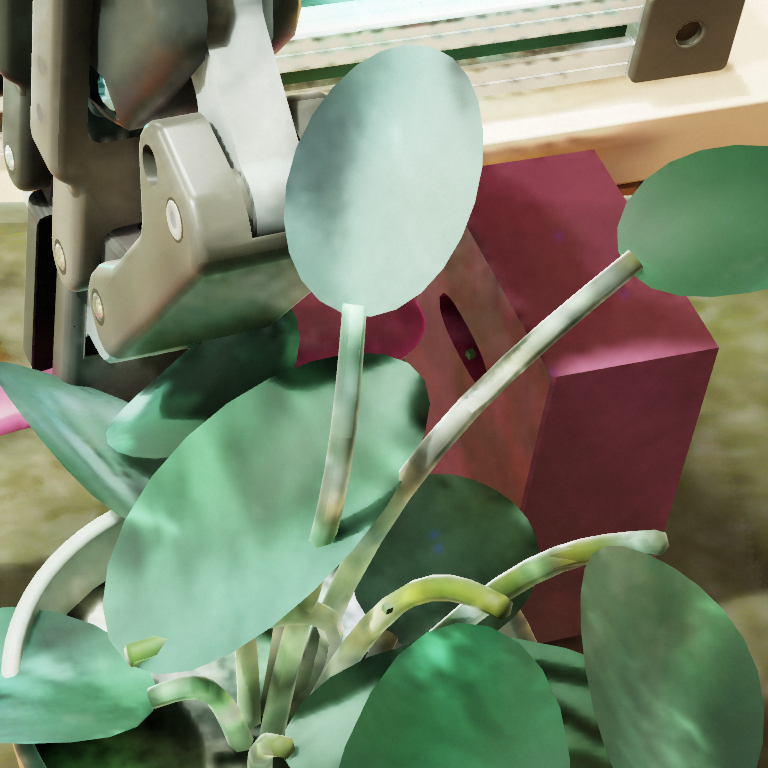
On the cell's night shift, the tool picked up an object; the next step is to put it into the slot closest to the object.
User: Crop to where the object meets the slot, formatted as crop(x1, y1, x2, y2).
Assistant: crop(280, 210, 570, 500)
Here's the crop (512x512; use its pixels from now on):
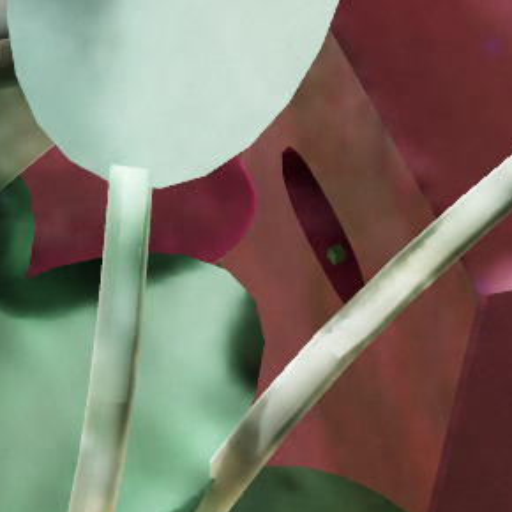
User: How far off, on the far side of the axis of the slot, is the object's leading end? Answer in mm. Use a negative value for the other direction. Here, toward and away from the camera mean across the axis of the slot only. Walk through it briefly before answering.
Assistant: Leading end at (250, 172), slot at (323, 230)
Gap along the axis ≈ 8.8 mm
Pushed straight in, it lands at (329, 159)
Its miss has a component of 18.4 px nearer to the camera
Scale that way ≈ 3.53 px/mm
Offset = 18.4 / 3.53 = 5.2 mm
=> -5.2
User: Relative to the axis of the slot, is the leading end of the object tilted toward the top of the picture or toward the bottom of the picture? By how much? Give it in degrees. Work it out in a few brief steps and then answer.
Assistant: Leading end at (250, 172)
20 mm back along its center line: (62, 220)
If it were straight, that would be at (64, 203)
The difference has a component of 16.0 px toward the bottom of the picture
At about 10.0 px/mm, that's 16.0 / 10.0 = 1.6 mm
Its rear end leans asin(1.6 / 20) = 5° that way, so its leading end points toward the top of the picture
=> Up, 5 degrees
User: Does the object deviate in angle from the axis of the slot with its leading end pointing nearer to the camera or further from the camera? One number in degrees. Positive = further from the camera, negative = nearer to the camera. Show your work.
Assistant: If it were straight, the object would be seen about 70° from end-on
It's seen about 76° from end-on
Its rear end leans 76 - 70 = 6° further from the camera, so its leading end points nearer to the camera
=> -6
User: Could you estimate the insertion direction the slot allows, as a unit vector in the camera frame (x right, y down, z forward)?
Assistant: [0.93, -0.16, 0.33]
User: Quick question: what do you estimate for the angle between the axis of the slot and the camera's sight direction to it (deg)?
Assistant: 69 degrees
